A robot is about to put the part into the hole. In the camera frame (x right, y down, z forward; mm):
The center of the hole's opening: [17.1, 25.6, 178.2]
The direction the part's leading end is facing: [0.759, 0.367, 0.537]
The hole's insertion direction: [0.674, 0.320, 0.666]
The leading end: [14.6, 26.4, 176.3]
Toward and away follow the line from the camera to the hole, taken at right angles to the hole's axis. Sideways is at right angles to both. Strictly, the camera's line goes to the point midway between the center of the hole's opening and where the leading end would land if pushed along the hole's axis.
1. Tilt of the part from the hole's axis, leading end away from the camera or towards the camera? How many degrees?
9.1° towards
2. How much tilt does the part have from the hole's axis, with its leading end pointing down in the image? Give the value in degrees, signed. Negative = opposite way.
1.7
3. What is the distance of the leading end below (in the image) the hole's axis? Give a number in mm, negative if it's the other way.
2
